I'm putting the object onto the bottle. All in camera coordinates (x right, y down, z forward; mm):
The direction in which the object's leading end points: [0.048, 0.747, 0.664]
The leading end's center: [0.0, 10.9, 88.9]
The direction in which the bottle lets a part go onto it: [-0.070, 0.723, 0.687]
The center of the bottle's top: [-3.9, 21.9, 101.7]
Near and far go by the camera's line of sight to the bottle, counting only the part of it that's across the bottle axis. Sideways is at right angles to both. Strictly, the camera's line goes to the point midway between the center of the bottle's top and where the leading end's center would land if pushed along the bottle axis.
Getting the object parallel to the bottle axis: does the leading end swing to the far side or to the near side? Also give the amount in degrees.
1.5 deg to the far side
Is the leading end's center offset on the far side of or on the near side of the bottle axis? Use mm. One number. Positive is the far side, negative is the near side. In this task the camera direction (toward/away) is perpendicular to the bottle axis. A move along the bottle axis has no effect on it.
-1.6
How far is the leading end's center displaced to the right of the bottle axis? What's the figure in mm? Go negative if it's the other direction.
2.9
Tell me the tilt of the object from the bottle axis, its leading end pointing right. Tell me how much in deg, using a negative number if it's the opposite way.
6.8
